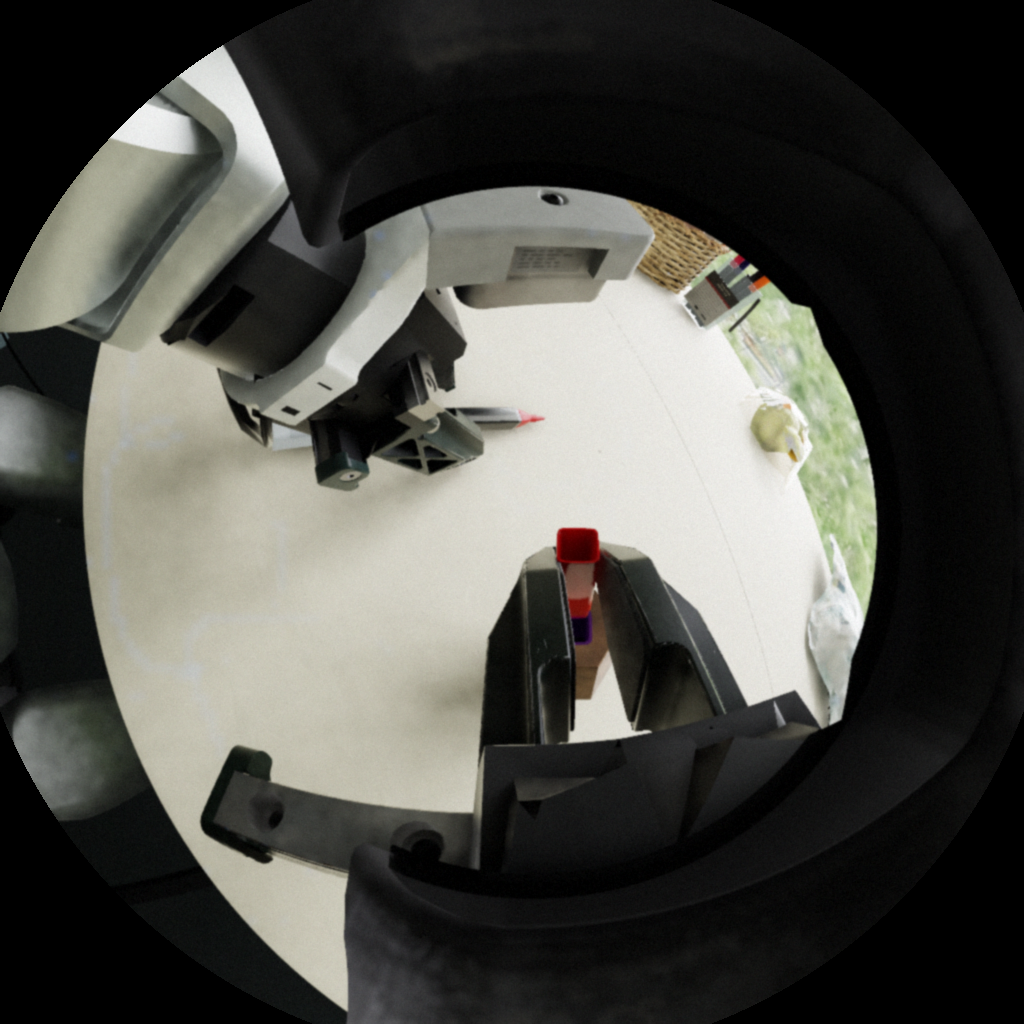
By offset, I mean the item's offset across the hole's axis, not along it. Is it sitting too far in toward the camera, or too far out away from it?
Too far out away from it

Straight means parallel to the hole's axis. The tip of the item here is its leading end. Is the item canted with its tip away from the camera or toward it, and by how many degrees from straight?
Tip away from the camera, 6°

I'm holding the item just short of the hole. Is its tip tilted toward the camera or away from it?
Away from the camera.

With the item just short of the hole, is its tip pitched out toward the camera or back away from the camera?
Back away from the camera
